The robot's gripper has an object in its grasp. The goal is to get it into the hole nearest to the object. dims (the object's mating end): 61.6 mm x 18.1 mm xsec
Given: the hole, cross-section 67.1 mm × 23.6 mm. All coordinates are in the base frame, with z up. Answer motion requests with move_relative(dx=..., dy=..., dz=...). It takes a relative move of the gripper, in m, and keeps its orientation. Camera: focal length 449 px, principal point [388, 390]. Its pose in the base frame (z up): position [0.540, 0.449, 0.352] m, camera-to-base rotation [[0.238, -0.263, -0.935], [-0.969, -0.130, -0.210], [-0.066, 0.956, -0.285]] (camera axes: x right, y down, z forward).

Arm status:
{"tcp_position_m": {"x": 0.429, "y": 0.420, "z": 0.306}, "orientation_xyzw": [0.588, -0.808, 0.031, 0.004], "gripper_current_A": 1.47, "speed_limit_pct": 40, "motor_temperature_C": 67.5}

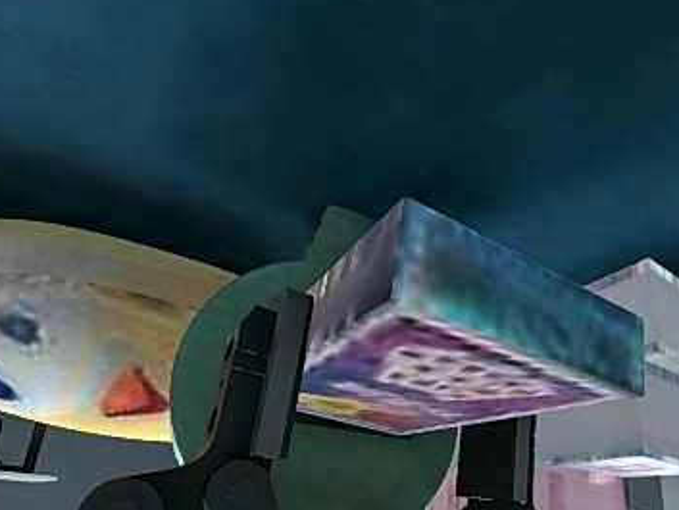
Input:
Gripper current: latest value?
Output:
1.47 A
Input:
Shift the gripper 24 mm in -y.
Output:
move_relative(dx=0.000, dy=-0.024, dz=0.000)
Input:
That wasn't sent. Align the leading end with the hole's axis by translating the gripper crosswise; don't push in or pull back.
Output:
move_relative(dx=-0.001, dy=-0.002, dz=-0.001)
